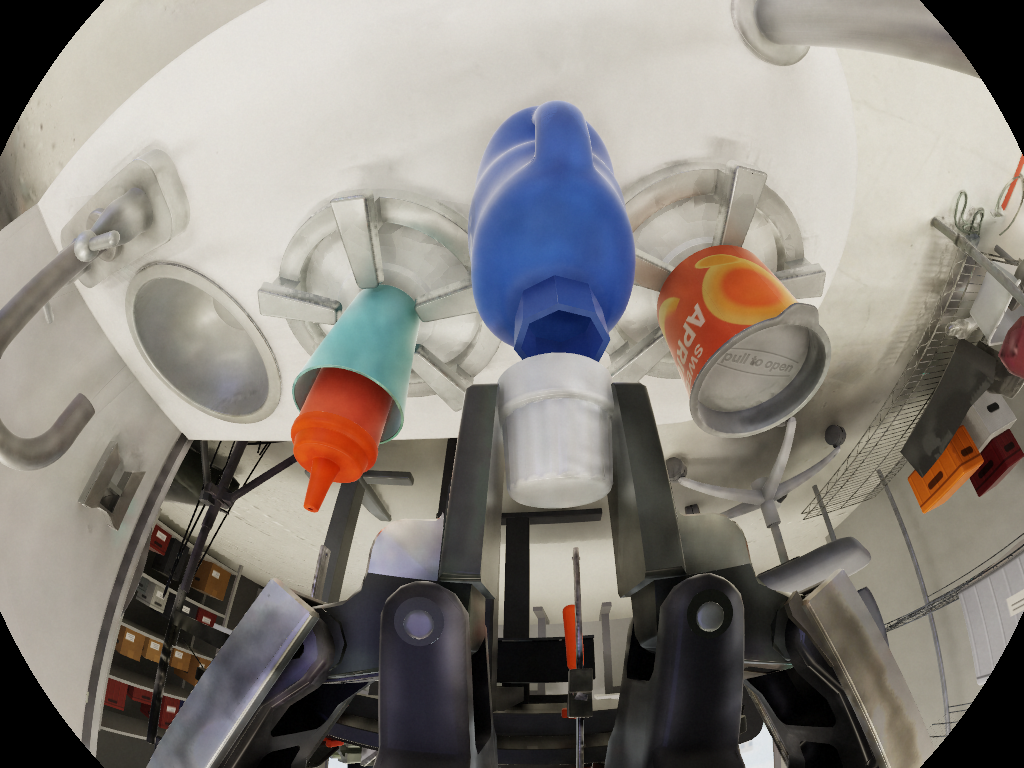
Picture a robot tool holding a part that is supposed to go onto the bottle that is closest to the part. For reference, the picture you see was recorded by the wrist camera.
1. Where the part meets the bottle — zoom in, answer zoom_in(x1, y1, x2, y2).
zoom_in(380, 260, 690, 570)
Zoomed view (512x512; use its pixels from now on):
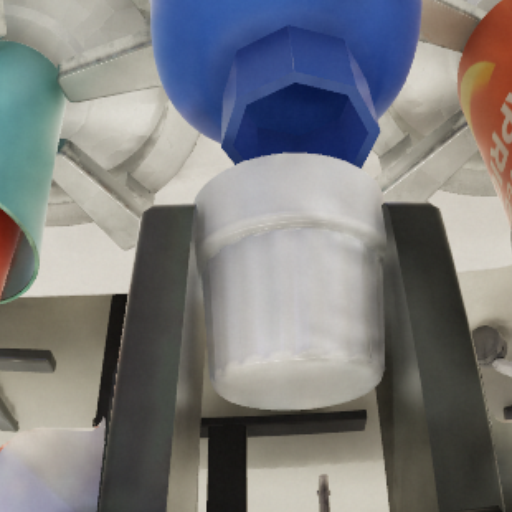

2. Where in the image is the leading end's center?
(288, 211)

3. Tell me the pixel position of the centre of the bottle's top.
(301, 139)

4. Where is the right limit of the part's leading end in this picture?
(384, 204)

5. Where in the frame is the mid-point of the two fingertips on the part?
(290, 253)

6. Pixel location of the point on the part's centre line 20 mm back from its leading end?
(295, 359)

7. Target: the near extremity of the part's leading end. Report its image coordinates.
(280, 149)

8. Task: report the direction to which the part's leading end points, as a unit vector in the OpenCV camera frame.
[0.01, -0.82, 0.57]

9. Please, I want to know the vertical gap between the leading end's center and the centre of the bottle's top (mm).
3.6 mm

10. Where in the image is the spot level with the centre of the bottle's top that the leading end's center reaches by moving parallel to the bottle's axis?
(286, 192)

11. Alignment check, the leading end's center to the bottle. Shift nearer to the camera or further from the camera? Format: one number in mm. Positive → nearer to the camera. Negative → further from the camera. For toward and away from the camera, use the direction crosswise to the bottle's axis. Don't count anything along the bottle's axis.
8.6

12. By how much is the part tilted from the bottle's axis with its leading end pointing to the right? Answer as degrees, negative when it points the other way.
1.2

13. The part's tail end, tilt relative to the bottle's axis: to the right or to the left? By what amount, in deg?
Left, 1.2 deg

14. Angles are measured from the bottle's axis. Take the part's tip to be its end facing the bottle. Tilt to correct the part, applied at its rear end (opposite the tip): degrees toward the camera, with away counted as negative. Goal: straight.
9.9°

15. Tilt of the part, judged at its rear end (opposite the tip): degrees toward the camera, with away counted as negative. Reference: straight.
-9.9°
